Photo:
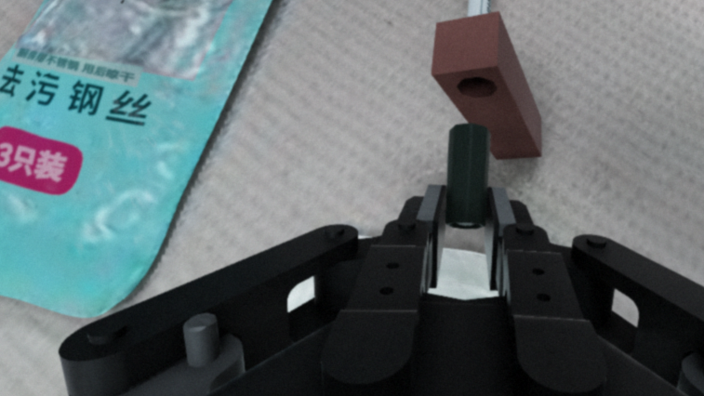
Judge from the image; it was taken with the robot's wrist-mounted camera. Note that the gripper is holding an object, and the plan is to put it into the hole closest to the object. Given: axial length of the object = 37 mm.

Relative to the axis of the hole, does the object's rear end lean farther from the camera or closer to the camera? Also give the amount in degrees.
0.0 degrees
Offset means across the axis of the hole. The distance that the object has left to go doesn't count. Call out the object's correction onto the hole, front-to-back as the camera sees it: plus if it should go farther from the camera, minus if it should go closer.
+6.5 mm
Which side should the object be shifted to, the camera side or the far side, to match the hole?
The far side, 6.5 mm.
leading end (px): [469, 131]
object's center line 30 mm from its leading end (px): [466, 207]
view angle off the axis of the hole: 59.7 degrees
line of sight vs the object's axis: 65.7 degrees
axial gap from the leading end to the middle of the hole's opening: 23.3 mm
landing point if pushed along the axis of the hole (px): [473, 79]
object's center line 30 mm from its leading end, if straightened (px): [465, 207]
